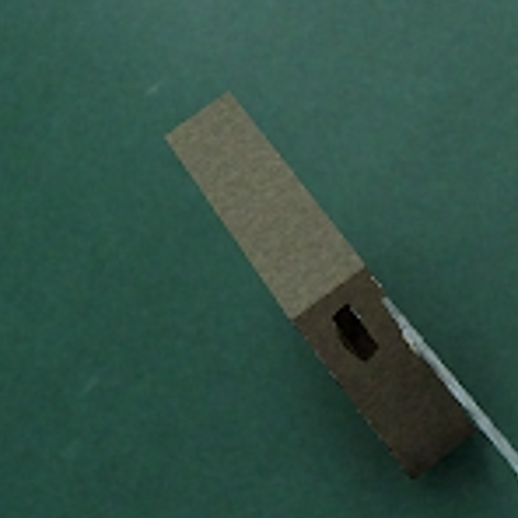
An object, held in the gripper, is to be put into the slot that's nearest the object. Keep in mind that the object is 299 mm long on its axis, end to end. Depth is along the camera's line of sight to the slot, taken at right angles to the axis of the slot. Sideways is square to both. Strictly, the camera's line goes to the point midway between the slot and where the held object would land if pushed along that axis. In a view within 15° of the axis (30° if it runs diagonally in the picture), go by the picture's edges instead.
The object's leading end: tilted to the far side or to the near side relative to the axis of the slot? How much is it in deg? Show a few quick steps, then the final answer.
Leading end at (396, 315)
20 mm back along its center line: (458, 397)
If it were straight, that would be at (459, 396)
The difference has a component of 0.7 px to the far side
At about 4.54 px/mm, that's 0.7 / 4.54 = 0.2 mm
Its rear end leans asin(0.2 / 20) = 1° that way, so its leading end points to the near side
=> Near side, 1°

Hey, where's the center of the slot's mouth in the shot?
(353, 335)

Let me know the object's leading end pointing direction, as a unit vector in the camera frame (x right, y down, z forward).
[-0.46, -0.47, 0.75]

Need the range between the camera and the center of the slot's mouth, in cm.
24.7 cm

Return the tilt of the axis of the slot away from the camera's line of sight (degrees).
46°

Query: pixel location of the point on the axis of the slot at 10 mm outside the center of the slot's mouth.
(382, 375)

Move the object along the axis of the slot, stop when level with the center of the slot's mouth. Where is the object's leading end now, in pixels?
(395, 315)

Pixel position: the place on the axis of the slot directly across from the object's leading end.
(354, 336)

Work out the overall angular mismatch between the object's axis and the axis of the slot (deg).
1°
